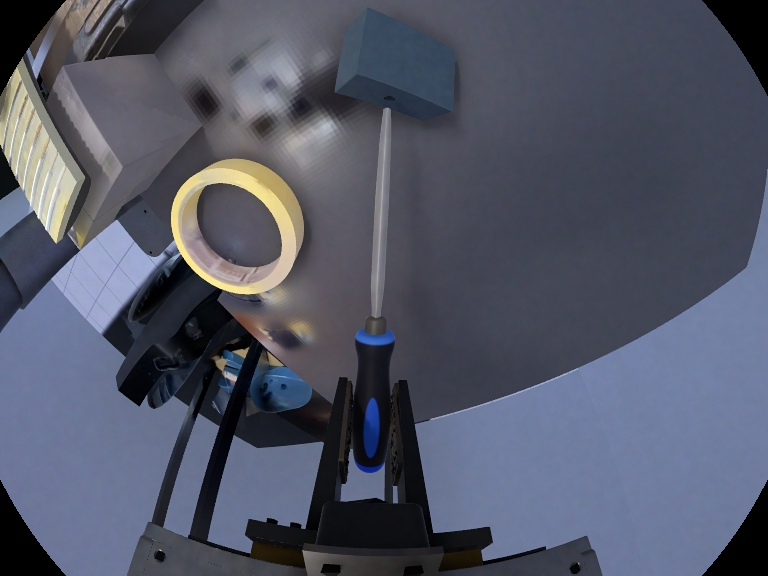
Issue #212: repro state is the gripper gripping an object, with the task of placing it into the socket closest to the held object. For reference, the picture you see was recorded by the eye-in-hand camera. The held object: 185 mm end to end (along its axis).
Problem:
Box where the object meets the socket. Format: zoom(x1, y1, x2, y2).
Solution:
zoom(320, 50, 450, 180)
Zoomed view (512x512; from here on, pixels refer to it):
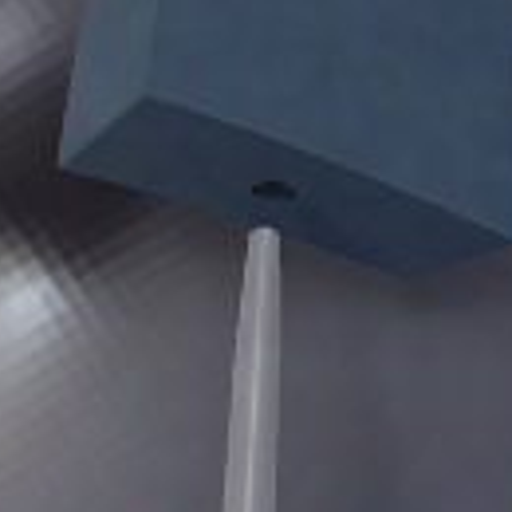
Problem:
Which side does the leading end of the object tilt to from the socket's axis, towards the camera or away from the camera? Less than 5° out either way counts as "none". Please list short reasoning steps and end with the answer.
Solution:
If it were straight, the object would be seen about 66° from end-on
It's seen about 66° from end-on
Its back end leans 66 - 66 = 0°
Answer: none
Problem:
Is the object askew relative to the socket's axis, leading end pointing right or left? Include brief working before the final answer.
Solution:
Leading end at [263, 232]
30 mm back along its center line: [249, 482]
If it were straight, that would be at [238, 481]
The difference has a component of 11.2 px right
At about 9.26 px/mm, that's 11.2 / 9.26 = 1.2 mm
Its back end leans asin(1.2 / 30) = 2° that way, so its leading end points left
Answer: left
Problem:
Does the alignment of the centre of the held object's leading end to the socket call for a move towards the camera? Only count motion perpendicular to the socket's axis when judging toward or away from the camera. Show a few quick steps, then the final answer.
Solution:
Leading end at [263, 232], socket at [276, 191]
Gap along the axis ≈ 8.6 mm
Pushed straight in, it lands at [270, 168]
Its miss has a component of 22.4 px towards the camera
Scale that way ≈ 3.63 px/mm
Offset = 22.4 / 3.63 = 6.2 mm
Answer: no
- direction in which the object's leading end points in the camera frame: [0.05, -0.98, -0.19]
